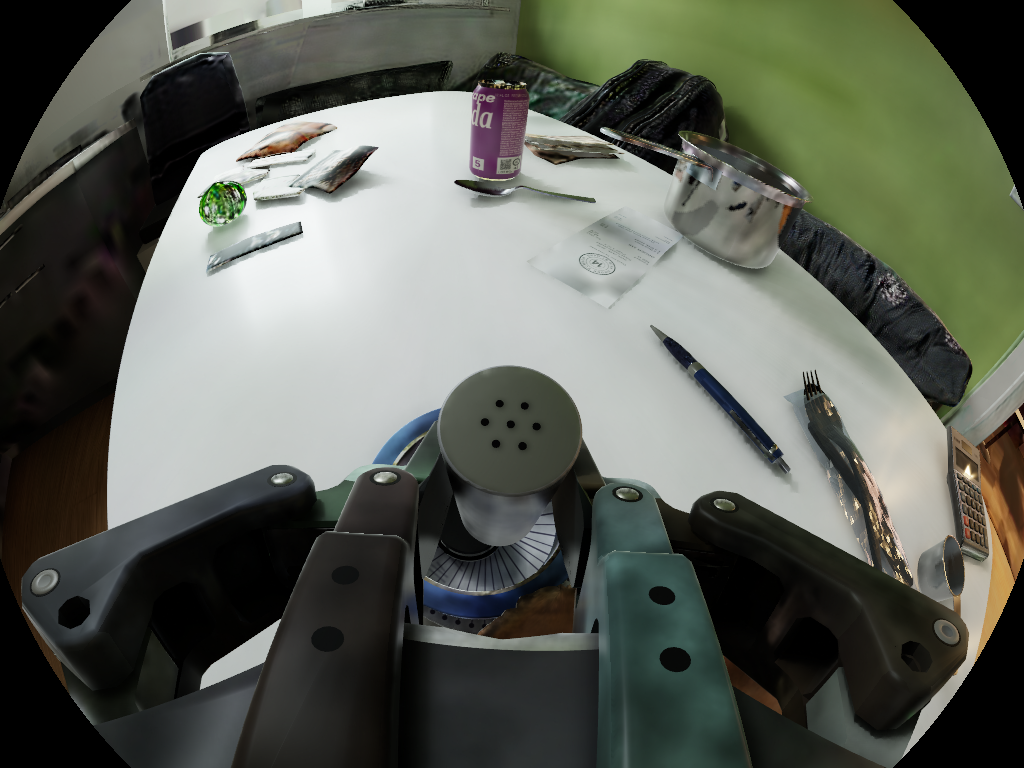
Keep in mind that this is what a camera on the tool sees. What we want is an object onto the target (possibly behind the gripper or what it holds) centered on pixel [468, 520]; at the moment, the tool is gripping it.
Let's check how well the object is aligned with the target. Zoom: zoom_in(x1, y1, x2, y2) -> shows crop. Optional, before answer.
zoom_in(330, 360, 580, 610)
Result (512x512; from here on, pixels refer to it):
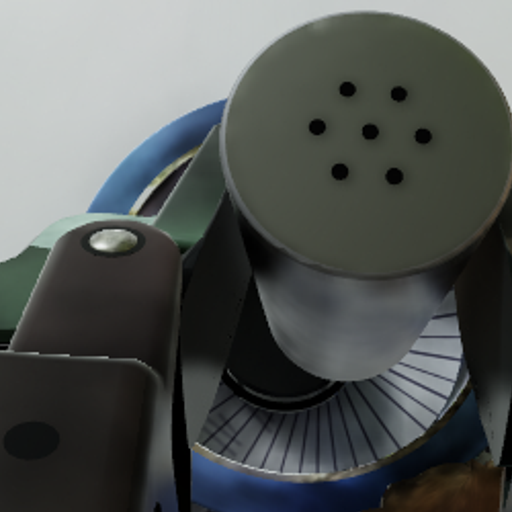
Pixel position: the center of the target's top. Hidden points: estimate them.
[284, 329]
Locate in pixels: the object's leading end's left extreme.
[266, 297]
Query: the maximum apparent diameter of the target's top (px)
141
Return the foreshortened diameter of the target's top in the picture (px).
130
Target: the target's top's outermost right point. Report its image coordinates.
[355, 334]
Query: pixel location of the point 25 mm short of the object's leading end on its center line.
[350, 270]
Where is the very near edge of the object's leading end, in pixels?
[341, 381]
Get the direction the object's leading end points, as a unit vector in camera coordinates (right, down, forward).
[-0.07, 0.53, 0.84]
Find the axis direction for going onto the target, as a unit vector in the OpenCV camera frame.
[-0.09, 0.60, 0.79]
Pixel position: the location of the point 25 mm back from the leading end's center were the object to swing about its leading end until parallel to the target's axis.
[354, 258]
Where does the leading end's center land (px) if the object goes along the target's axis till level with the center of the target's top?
[342, 321]
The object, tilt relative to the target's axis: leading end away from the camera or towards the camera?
away
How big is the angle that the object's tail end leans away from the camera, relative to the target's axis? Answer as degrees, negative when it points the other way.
-5
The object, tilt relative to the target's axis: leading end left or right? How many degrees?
1° right
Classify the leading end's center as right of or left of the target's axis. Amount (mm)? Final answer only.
12 mm right
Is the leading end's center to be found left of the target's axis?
no
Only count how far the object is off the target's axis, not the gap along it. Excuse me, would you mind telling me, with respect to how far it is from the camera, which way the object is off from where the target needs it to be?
Too far from the camera
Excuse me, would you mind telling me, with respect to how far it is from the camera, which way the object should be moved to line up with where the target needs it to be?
Nearer the camera
